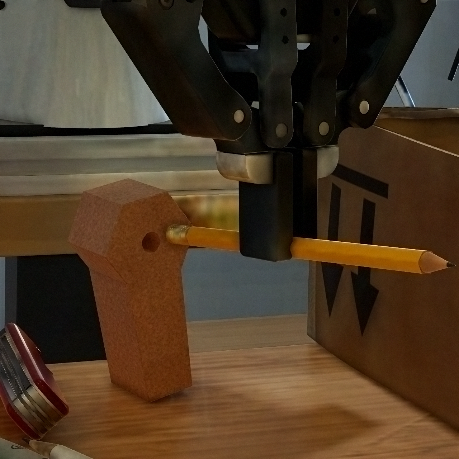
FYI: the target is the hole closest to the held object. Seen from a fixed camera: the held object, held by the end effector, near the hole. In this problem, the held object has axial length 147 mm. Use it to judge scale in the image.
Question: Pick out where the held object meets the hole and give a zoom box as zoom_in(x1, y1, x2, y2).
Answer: zoom_in(110, 160, 240, 290)
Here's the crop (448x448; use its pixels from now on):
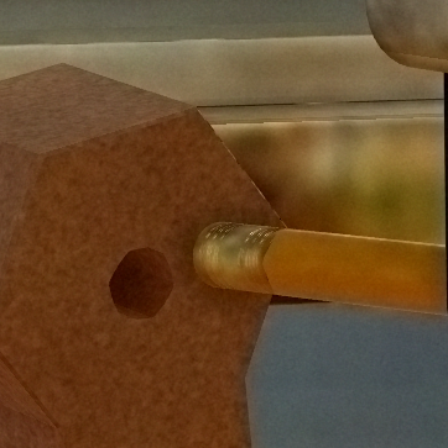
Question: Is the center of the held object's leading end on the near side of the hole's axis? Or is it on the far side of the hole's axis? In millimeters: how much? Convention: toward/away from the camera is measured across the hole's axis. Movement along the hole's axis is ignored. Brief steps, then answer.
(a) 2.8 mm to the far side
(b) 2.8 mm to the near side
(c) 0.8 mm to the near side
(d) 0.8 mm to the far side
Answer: Leading end at x=219, y=253, hole at x=141, y=283
Gap along the axis ≈ 16.1 mm
Pushed straight in, it lands at x=141, y=224
Its miss has a component of 20.6 px to the near side
Scale that way ≈ 7.33 px/mm
Offset = 20.6 / 7.33 = 2.8 mm
=> b
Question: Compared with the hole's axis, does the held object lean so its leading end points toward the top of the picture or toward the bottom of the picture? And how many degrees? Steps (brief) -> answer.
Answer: Leading end at x=219, y=253
30 mm back along its center line: x=385, y=272
If it were straight, that would be at x=374, y=309
The difference has a component of 39.1 px toward the top of the picture
At about 9.46 px/mm, that's 39.1 / 9.46 = 4.1 mm
Its tail end leans asin(4.1 / 30) = 8° that way, so its leading end points toward the bottom of the picture
=> 8° down
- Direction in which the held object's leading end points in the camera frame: [-0.61, -0.06, 0.79]
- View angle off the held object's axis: 36°
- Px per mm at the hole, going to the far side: 7.3
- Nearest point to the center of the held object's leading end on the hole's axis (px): x=219, y=313
